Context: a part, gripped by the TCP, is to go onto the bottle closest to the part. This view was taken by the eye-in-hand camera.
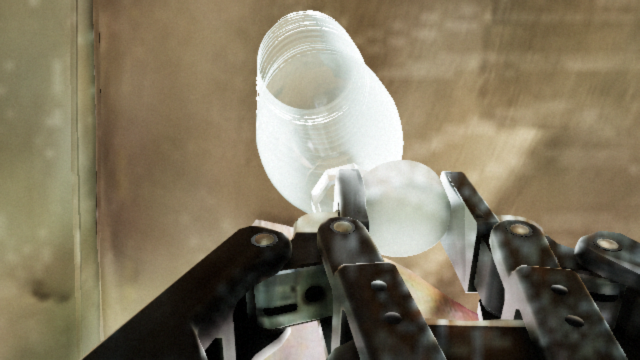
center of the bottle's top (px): [350, 207]
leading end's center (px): [397, 199]
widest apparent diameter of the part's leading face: 94 px
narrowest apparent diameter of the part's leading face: 76 px
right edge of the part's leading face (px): [443, 185]
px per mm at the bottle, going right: 3.0
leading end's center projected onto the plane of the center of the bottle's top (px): [393, 190]
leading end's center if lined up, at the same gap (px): [353, 216]
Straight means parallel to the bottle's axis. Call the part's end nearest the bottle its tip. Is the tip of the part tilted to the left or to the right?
The tip is tilted to the right.
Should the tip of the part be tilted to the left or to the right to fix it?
The tip should be tilted to the left.
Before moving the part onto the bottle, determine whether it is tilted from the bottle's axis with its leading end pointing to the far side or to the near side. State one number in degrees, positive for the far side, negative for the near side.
-3
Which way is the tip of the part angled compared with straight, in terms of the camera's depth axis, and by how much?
Toward the camera, 3°
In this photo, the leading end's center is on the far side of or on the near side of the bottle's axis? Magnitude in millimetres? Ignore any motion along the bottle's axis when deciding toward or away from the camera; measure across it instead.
0 mm
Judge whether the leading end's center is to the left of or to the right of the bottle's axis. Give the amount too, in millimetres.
15 mm right
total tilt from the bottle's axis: 6°
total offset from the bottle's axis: 15 mm
